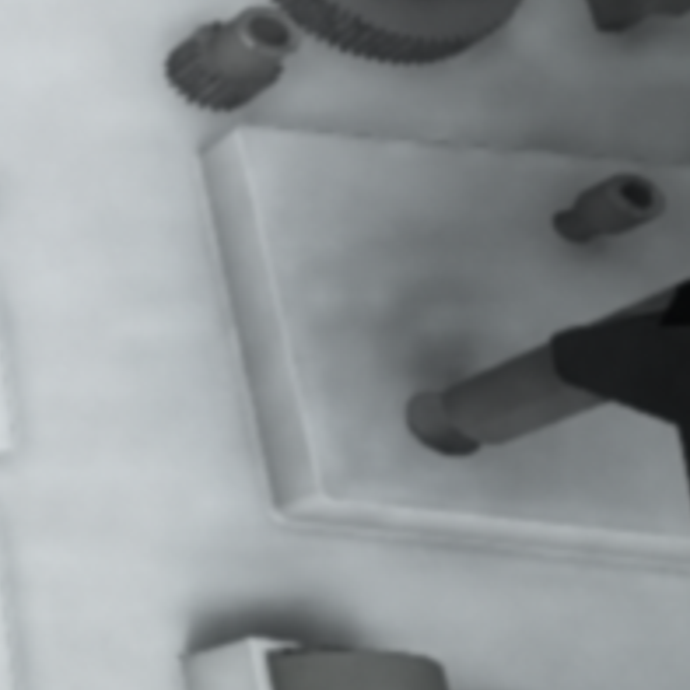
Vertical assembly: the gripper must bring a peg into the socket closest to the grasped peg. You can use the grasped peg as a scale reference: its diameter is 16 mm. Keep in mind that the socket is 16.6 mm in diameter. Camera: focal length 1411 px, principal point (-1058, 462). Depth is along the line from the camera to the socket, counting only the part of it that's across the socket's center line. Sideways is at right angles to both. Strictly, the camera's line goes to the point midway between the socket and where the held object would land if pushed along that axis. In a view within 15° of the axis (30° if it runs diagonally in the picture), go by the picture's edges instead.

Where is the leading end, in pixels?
(477, 414)
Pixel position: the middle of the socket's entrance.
(444, 423)
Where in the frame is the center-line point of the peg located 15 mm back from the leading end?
(544, 385)
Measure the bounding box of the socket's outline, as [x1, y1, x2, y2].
[405, 390, 483, 455]
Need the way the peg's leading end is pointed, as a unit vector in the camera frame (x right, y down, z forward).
[0.02, 0.39, 0.92]
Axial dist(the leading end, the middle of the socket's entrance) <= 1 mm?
no
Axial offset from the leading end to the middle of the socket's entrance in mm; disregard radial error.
9.2 mm
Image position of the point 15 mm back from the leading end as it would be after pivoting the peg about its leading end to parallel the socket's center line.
(544, 387)
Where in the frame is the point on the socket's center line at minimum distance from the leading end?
(482, 407)
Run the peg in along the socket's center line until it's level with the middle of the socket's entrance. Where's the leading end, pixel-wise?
(440, 429)
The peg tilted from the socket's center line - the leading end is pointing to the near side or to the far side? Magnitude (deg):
near side, 1 deg
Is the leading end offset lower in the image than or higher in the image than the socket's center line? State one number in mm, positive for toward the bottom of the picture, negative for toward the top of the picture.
0.9
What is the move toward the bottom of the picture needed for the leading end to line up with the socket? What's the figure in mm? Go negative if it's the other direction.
-0.9
